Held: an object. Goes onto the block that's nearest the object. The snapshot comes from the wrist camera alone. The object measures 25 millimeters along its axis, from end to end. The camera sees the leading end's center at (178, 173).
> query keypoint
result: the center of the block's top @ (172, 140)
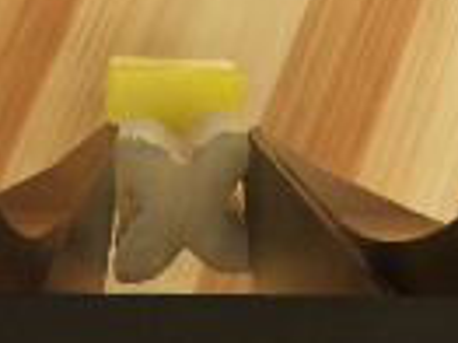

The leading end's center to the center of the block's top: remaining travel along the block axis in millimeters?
Unclear when looking along the axis: roughly 0 to 19 mm. A look from the side would help.
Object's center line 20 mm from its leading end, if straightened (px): (184, 196)
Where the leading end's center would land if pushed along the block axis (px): (177, 170)
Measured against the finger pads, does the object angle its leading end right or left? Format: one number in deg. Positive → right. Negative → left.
-0.7
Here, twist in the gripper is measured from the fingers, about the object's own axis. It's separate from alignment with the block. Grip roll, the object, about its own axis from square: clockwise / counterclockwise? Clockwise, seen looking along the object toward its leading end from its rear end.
Counterclockwise
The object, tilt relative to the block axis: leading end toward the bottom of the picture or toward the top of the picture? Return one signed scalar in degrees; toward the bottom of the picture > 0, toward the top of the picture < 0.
-1.0
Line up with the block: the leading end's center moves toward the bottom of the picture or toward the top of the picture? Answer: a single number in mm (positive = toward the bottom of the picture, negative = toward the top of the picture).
-5.9
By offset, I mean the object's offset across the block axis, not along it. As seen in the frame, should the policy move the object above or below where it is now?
Above
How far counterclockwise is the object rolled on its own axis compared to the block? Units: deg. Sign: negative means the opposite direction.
5.3
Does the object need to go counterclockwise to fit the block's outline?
No
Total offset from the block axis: 6.0 mm
